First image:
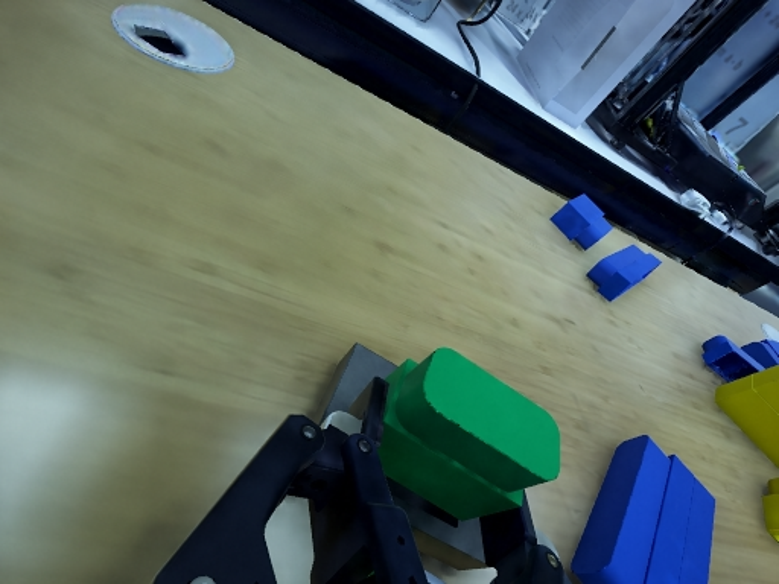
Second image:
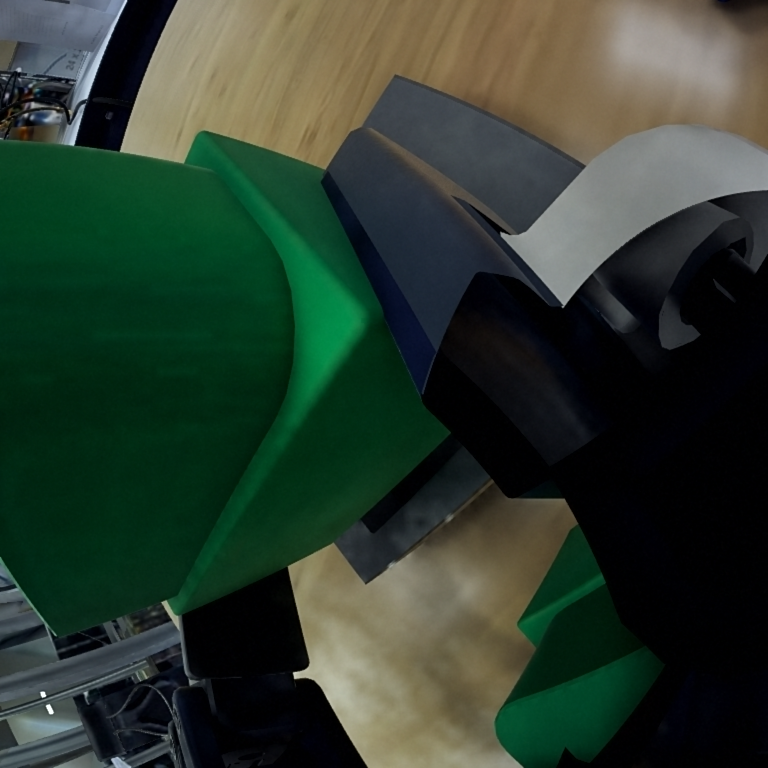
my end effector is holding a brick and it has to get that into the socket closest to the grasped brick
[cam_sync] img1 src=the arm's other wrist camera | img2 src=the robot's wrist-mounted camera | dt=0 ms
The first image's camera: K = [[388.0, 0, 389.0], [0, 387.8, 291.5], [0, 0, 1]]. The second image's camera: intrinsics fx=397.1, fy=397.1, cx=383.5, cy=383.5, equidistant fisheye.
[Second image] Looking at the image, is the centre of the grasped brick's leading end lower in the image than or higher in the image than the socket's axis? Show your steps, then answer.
Leading end at x=362, y=399, socket at x=403, y=386
Gap along the axis ≈ 10.2 mm
Pushed straight in, it lands at x=395, y=392
Its miss has a component of 4.0 px down in the image
Scale that way ≈ 5.04 px/mm
Offset = 4.0 / 5.04 = 0.8 mm
Answer: lower
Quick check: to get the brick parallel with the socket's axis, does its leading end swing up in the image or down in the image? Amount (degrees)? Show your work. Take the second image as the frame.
Leading end at x=362, y=399
50 mm back along its center line: x=61, y=455
If it were straight, that would be at x=61, y=458
The difference has a component of 2.7 px up in the image
At about 9.39 px/mm, that's 2.7 / 9.39 = 0.3 mm
Its back end leans asin(0.3 / 50) = 0° that way
Answer: 0°
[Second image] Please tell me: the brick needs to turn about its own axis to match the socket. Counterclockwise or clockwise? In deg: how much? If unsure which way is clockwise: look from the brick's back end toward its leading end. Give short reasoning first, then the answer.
Across its leading end, its midline runs from x=318, y=339 to x=414, y=468
Matched to the socket, that would run from x=316, y=342 to x=417, y=465
So it's rolled about 3° clockwise
Answer: counterclockwise, 3°
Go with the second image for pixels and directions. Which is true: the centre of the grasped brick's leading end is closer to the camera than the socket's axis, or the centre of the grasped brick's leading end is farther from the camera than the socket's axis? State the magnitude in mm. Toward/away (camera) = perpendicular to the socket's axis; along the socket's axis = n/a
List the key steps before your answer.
The second image: leading end at x=362, y=399, socket at x=403, y=386
The first image: leading end at x=414, y=453, socket at x=407, y=462
Let g be the gap along the axis, d the offset away from the second image's camera, and s the offset downward in the second image
s ≈ 0.8 mm
In the second image it looks 7.6 mm out along the axis: 0.58 g + 0.81 d - 0.01 s = 7.6
In the first image it looks -2.0 mm across the axis (down is positive): -0.99 d + 0.13 s = -2.0
Solving: g = 10.1 mm, d = 2.1 mm
Answer: farther, 2.1 mm
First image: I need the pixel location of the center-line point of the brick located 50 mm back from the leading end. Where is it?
x=482, y=418
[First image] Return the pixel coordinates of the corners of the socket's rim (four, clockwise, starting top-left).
x=361, y=401, x=467, y=460, x=457, y=528, x=336, y=465
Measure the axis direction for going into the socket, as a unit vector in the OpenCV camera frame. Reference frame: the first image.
[-0.46, 0.56, 0.69]
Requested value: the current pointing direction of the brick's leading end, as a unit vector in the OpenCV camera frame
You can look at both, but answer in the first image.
[-0.46, 0.55, 0.69]
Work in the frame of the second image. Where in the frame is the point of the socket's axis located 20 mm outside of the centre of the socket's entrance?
x=331, y=400
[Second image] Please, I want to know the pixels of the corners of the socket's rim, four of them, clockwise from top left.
x=438, y=202, x=579, y=313, x=372, y=535, x=295, y=430
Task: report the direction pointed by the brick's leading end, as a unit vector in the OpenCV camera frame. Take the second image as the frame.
[0.61, -0.10, 0.79]
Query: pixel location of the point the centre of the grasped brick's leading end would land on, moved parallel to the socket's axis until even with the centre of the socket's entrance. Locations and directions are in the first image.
x=403, y=459
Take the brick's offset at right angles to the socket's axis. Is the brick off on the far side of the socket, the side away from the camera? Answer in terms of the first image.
No
